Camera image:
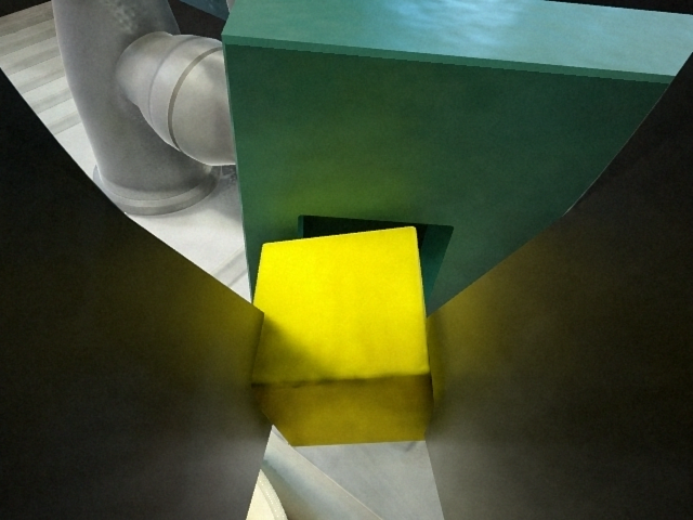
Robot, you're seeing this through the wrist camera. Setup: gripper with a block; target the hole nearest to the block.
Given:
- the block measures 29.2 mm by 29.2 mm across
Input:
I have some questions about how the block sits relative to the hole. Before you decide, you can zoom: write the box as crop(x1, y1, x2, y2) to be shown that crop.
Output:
crop(170, 150, 480, 460)
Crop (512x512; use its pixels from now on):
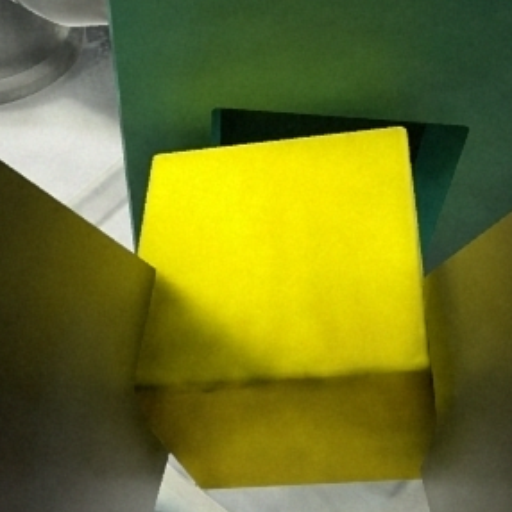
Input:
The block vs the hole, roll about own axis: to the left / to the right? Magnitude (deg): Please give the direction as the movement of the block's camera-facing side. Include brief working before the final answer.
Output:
Across its leading end, its midline runs from [187, 225] to [415, 202]
Matched to the hole, that would run from [183, 207] to [413, 221]
So it's rolled about 15° to the left
So: Left, 15 deg
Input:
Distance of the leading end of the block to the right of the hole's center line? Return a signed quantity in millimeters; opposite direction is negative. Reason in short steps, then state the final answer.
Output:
Leading end at [298, 214], hole at [327, 199]
Gap along the axis ≈ 2.6 mm
Pushed straight in, it lands at [299, 198]
Its miss has a component of 28.1 px to the left
Scale that way ≈ 7.78 px/mm
Offset = 28.1 / 7.78 = 3.6 mm
So: -3.6
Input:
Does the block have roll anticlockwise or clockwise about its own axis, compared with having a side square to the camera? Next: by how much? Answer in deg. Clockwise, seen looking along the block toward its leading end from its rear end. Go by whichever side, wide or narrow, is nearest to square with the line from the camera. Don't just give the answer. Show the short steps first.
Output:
Across its leading end, its midline runs from [187, 225] to [415, 202]
Square to the camera, that would run from [183, 213] to [414, 215]
So it's rolled about 11° anticlockwise
So: Anticlockwise, 11 deg
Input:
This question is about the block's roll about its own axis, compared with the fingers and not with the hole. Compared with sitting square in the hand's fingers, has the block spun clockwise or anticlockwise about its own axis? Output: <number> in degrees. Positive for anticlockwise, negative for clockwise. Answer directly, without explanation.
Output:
10
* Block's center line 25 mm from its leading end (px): [296, 401]
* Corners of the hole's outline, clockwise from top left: [211, 107], [471, 126], [419, 272], [210, 258]
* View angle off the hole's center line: 50 deg
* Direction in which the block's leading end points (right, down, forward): [0.01, -0.78, 0.63]
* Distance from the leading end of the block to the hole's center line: 3.6 mm
